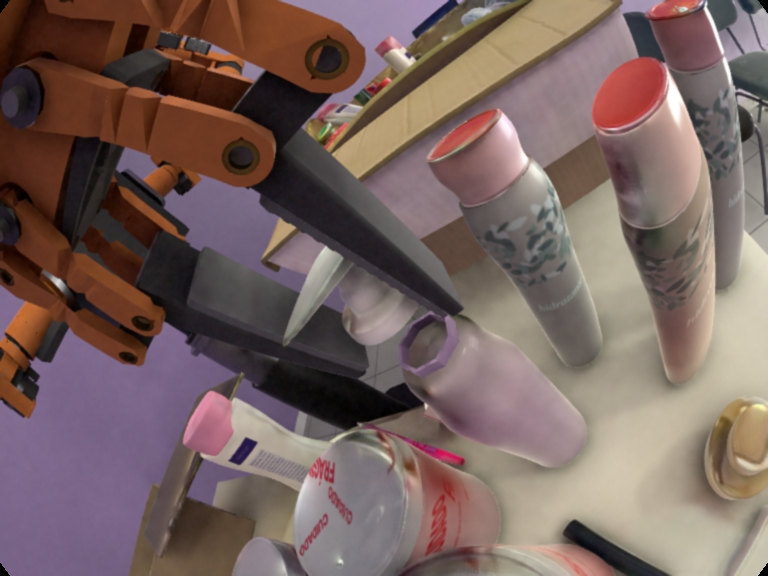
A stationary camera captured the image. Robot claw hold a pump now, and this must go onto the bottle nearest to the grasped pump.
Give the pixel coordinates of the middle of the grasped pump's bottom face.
[387, 307]

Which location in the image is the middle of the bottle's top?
[422, 340]

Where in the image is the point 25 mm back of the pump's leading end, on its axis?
[334, 261]

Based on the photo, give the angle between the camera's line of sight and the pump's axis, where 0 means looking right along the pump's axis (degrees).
58°

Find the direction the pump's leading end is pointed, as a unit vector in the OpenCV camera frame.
[0.65, 0.59, 0.48]

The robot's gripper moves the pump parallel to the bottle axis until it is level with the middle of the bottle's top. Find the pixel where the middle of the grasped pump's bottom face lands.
[425, 336]

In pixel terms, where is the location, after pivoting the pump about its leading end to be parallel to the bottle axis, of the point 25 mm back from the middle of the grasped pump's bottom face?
[331, 264]

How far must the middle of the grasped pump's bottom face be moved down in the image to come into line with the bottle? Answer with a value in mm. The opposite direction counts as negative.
1.7

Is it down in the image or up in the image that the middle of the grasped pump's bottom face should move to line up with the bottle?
down

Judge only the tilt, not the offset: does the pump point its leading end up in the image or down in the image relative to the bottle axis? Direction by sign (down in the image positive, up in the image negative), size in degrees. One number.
3

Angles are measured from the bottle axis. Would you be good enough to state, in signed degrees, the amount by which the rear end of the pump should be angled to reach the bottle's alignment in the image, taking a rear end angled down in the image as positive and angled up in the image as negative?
+3°
